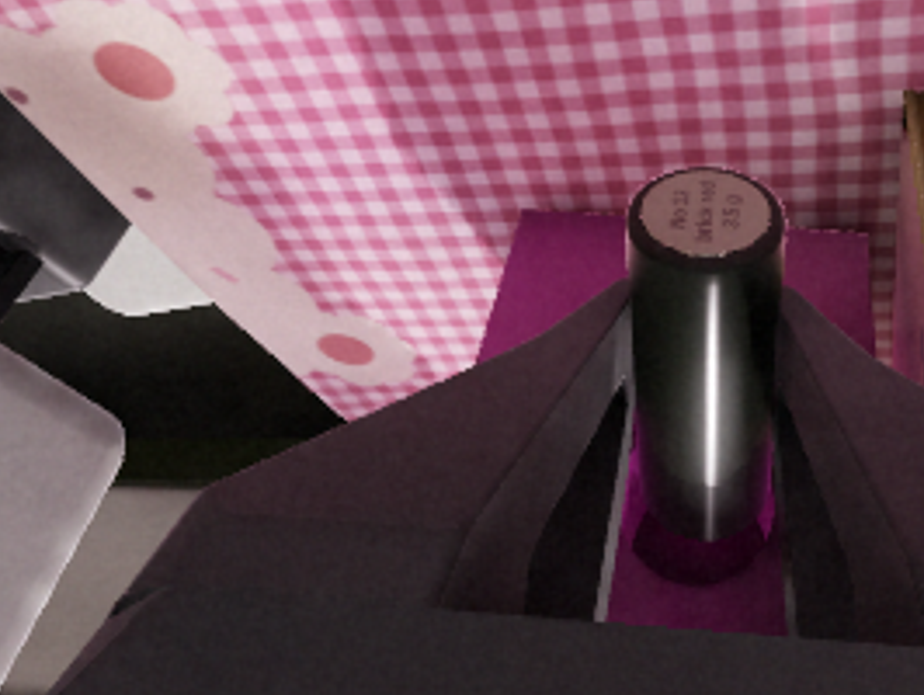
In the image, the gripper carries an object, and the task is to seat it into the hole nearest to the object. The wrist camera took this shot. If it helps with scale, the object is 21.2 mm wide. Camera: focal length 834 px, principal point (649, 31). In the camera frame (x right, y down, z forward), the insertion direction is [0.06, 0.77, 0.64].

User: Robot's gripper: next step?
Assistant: Tilt the object's rear end 2 degrees left and 13 degrees to the near side, pivoting on its leading end. Then slide it straight in.
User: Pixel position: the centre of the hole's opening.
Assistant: (695, 496)
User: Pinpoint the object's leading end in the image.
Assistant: (703, 474)
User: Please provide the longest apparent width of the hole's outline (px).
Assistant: 168 px
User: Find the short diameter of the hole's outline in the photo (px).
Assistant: 155 px
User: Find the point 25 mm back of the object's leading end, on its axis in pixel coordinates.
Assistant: (704, 364)
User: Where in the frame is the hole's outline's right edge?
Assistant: (773, 493)
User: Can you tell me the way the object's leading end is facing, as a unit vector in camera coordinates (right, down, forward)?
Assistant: [0.03, 0.89, 0.46]
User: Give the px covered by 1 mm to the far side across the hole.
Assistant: 6.4
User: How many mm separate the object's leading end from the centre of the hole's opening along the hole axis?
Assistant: 9.1 mm
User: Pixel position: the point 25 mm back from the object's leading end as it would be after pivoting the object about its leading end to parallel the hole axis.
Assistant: (699, 399)
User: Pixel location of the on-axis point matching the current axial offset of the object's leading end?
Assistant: (693, 473)
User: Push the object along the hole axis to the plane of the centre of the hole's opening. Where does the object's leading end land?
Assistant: (704, 497)
